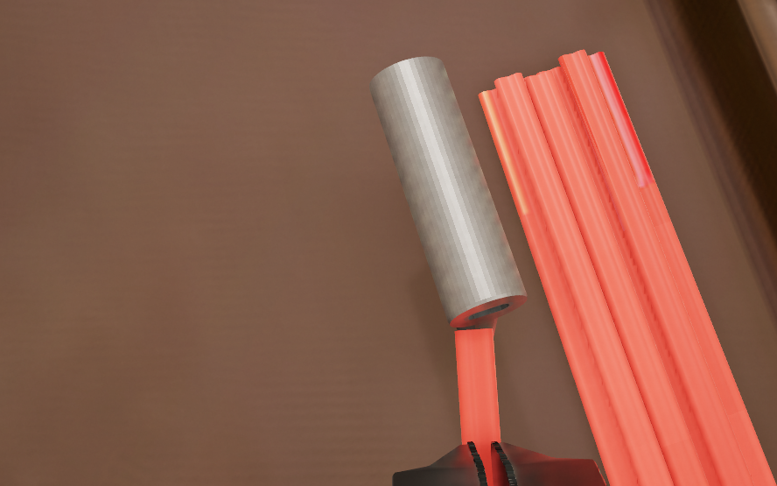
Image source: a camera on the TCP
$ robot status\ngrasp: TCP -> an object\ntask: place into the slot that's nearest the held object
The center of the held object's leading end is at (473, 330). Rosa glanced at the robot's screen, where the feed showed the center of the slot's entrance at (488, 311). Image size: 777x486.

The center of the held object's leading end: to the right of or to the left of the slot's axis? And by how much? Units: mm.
left, 3.5 mm

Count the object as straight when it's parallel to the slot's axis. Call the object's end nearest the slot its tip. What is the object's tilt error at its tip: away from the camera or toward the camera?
The tip is off by 7° toward the camera.

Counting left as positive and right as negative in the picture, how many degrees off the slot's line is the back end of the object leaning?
15°

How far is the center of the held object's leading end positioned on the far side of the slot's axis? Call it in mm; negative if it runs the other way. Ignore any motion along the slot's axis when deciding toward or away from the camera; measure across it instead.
2.6

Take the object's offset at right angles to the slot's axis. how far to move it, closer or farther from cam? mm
closer, 2.6 mm

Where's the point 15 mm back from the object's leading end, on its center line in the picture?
(479, 418)

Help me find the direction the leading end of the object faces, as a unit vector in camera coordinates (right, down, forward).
[-0.07, -0.97, 0.22]

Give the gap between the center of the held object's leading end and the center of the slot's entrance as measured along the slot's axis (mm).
1.6 mm

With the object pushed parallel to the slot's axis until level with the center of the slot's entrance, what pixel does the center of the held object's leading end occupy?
(470, 321)

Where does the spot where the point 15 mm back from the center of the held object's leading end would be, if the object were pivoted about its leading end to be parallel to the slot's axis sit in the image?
(502, 413)
